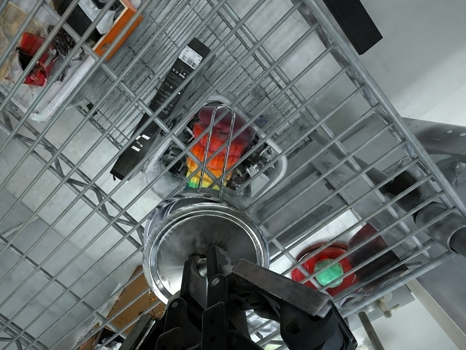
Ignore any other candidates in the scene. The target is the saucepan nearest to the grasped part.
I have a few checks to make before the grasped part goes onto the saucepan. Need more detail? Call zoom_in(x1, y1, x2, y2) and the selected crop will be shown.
zoom_in(60, 120, 290, 350)
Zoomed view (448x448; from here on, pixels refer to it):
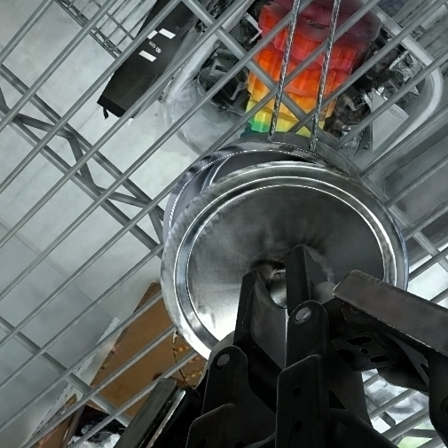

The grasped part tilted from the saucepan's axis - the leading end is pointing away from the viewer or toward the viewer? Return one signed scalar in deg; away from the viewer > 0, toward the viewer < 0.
7.8

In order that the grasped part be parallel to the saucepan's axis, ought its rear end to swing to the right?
no

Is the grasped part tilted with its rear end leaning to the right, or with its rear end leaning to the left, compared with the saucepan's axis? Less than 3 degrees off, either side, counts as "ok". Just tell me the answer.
right

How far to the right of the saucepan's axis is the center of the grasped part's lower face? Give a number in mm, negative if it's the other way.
10.6

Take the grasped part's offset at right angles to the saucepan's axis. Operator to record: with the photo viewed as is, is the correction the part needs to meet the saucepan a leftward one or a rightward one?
Leftward

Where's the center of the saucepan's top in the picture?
[270, 246]

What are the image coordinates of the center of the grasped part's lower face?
[287, 276]

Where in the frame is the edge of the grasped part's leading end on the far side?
[256, 379]

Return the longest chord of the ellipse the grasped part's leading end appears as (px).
246

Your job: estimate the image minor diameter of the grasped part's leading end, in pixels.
220

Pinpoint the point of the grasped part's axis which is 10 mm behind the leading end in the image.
[286, 291]

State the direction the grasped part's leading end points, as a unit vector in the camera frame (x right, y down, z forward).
[-0.06, -0.21, 0.97]

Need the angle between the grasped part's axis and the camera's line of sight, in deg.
31.7

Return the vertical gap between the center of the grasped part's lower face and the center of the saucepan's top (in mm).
19.0

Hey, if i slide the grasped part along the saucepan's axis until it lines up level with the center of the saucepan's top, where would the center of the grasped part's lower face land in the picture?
[294, 249]
